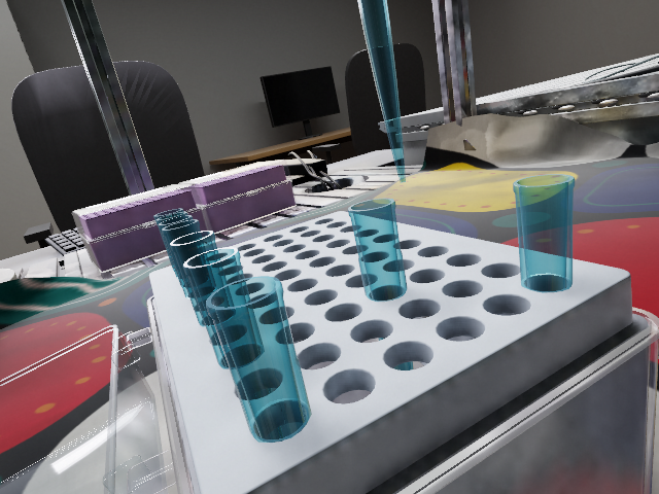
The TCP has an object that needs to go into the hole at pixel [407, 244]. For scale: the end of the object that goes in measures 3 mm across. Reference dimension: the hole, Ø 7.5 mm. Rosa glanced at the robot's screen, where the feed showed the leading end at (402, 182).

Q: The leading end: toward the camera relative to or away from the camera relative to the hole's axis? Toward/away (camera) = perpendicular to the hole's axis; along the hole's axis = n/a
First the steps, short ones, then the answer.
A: Leading end at (402, 182), hole at (407, 244)
Gap along the axis ≈ 16.0 mm
Pushed straight in, it lands at (411, 237)
Its miss has a component of 6.1 px away from the camera
Scale that way ≈ 1.12 px/mm
Offset = 6.1 / 1.12 = 5.4 mm
So: Away
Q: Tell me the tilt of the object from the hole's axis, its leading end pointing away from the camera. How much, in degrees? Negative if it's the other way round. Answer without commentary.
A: 0
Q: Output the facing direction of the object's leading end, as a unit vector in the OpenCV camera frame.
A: [0.22, 0.93, 0.29]
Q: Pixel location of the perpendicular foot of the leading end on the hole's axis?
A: (397, 186)
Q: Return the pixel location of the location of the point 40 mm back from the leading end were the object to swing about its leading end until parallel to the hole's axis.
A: (377, 21)
